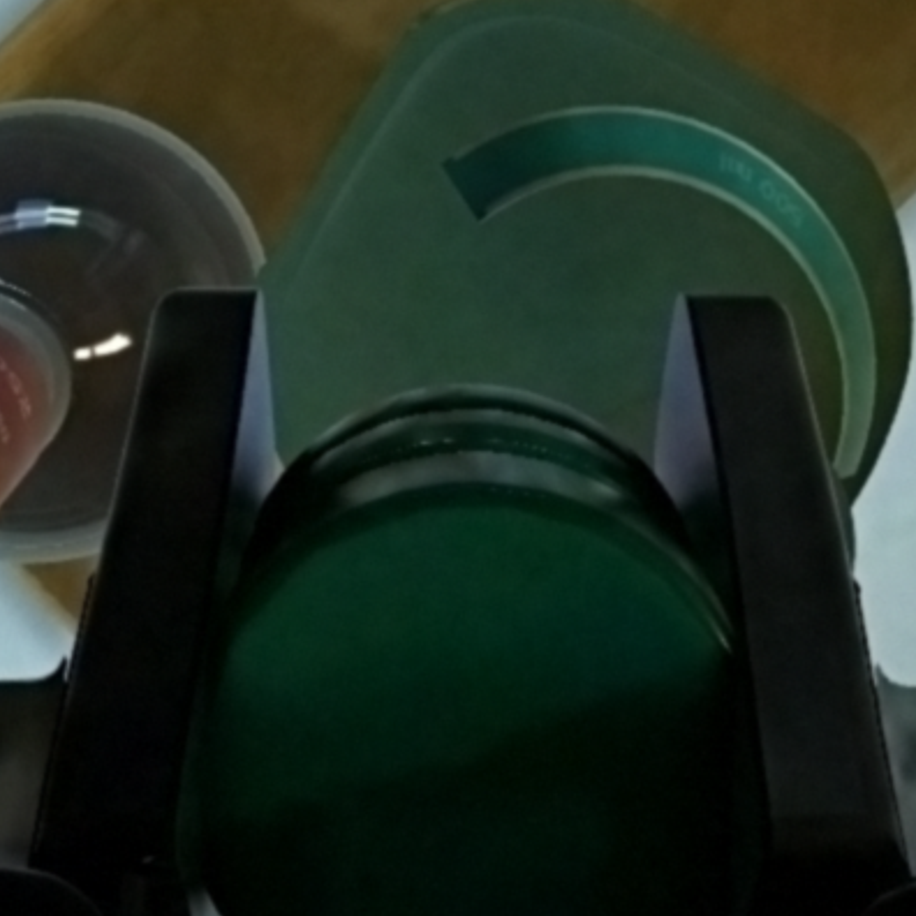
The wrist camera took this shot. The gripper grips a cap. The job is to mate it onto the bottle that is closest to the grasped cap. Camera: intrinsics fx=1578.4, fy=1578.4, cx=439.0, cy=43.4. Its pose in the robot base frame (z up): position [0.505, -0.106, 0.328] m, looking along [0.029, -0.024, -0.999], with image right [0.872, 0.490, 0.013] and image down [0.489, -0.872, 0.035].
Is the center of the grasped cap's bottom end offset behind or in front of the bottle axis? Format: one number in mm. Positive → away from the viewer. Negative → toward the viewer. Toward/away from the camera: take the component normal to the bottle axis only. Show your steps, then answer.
Leading end at [467, 609], bottle at [692, 549]
Gap along the axis ≈ 15.7 mm
Pushed straight on, it lands at [461, 528]
Its miss has a component of 83.4 px toward the viewer
Scale that way ≈ 12.82 px/mm
Offset = 83.4 / 12.82 = 6.5 mm
Final answer: -6.5

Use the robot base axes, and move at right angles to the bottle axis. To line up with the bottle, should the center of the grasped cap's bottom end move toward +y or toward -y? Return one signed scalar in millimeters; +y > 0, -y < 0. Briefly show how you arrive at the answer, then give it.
Move to the right ≈ 16.7 mm, along [0.70, 0.71, 0.00]
Move away from the viewer ≈ 6.5 mm, along [0.71, -0.70, 0.00]
y: 16.7 × 0.71 + 6.5 × -0.7 = 7.3 mm
Final answer: 7.3

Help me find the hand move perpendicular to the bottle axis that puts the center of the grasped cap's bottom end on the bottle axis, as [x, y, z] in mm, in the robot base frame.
[16.3, 7.3, 0.0]

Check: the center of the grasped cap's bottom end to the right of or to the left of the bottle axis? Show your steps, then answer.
Leading end at [467, 609], bottle at [692, 549]
Gap along the axis ≈ 15.7 mm
Pushed straight on, it lands at [461, 528]
Its miss has a component of 216.5 px to the left
Scale that way ≈ 12.99 px/mm
Offset = 216.5 / 12.99 = 16.7 mm
Final answer: left

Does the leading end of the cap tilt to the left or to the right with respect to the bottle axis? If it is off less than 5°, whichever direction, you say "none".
none

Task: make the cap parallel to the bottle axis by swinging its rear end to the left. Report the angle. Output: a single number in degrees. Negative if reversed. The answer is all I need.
-1

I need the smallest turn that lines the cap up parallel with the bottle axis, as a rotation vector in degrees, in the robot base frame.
[0, 1, 0]

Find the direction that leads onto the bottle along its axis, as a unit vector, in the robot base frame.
[0.00, 0.00, -1.00]
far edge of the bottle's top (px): [736, 705]
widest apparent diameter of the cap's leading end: 464 px
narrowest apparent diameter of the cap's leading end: 455 px
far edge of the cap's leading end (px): [531, 829]
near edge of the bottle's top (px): [647, 391]
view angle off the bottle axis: 22°
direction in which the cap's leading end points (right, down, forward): [0.00, -0.03, 1.00]
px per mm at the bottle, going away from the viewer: 12.8
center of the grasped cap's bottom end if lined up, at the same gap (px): [732, 632]
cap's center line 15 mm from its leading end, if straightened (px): [475, 711]
